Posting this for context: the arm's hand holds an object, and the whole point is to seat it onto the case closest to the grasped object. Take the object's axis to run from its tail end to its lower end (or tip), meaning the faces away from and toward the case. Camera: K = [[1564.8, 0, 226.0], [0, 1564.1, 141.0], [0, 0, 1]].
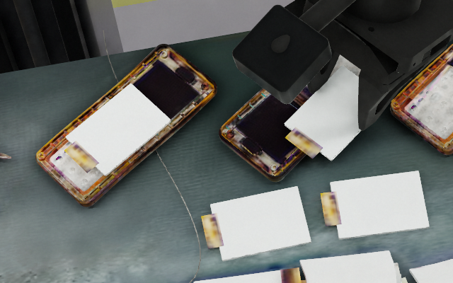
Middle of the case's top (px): [308, 97]
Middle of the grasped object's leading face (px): [337, 113]
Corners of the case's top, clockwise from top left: [213, 131], [341, 16], [402, 62], [274, 182]
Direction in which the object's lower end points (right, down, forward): [0.10, 0.46, 0.88]
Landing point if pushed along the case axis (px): [337, 118]
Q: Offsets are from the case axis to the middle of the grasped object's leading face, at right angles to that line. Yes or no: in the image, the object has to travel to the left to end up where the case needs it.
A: Yes
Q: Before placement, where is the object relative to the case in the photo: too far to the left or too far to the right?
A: It's too far to the right.
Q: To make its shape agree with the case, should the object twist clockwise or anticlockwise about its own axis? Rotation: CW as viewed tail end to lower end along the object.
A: Clockwise
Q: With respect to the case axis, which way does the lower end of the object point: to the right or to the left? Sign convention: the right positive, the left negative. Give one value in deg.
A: +1
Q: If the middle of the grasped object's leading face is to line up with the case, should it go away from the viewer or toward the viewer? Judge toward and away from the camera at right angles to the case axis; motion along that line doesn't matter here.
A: Away
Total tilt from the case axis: 3°
